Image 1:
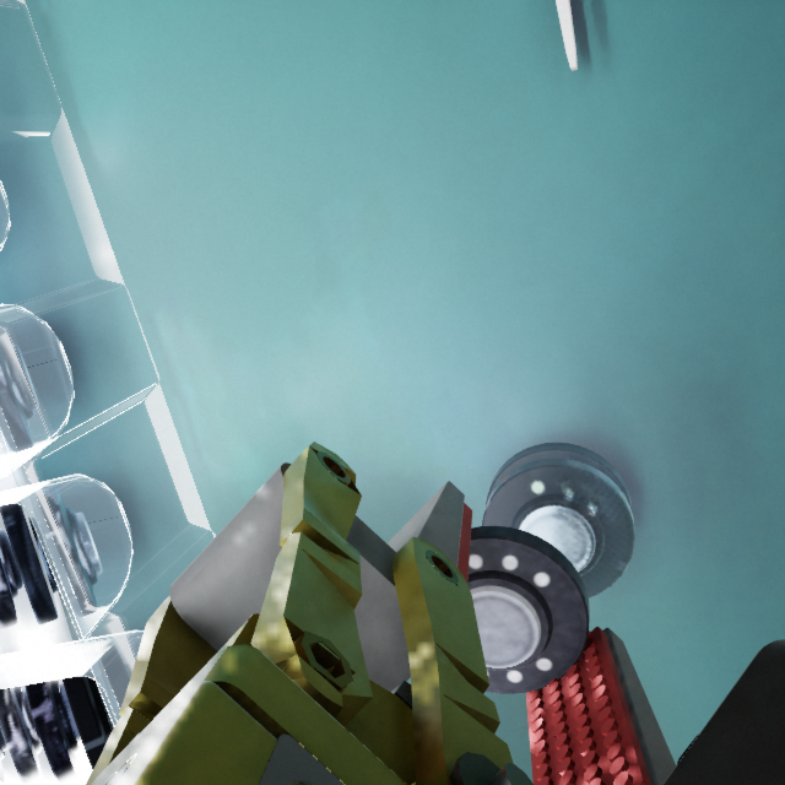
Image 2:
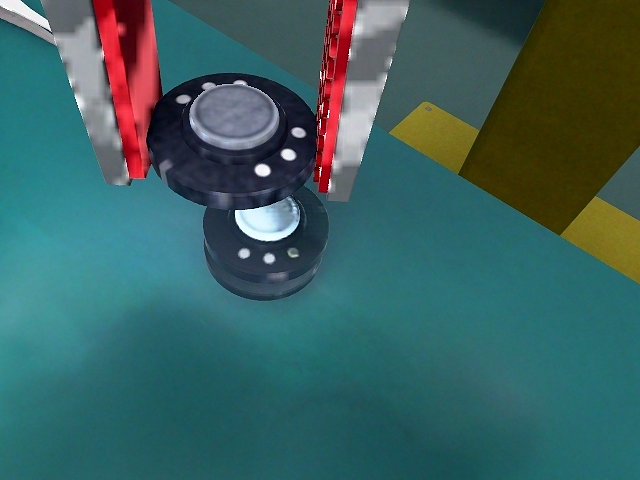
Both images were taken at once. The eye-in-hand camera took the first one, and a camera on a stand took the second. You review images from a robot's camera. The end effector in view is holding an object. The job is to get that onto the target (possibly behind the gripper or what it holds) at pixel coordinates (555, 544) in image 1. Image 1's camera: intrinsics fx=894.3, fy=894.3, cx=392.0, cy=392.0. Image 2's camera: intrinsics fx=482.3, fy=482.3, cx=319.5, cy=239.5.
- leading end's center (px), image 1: [499, 604]
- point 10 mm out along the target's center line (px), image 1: [553, 564]
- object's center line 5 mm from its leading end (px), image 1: [496, 617]
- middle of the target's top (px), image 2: [267, 210]
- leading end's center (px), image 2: [235, 145]
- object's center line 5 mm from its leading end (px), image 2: [235, 128]
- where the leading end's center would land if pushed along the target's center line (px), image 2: [238, 227]
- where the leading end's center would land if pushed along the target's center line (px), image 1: [513, 540]

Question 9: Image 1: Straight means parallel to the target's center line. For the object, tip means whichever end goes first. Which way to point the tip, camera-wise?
Away from the camera.

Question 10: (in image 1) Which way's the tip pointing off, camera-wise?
Toward the camera.

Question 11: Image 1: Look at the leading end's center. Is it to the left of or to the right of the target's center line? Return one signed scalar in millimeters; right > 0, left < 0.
-10

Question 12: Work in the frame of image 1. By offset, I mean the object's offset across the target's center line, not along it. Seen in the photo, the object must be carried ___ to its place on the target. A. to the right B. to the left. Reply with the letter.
A

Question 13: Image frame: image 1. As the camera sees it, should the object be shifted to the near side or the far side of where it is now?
the near side
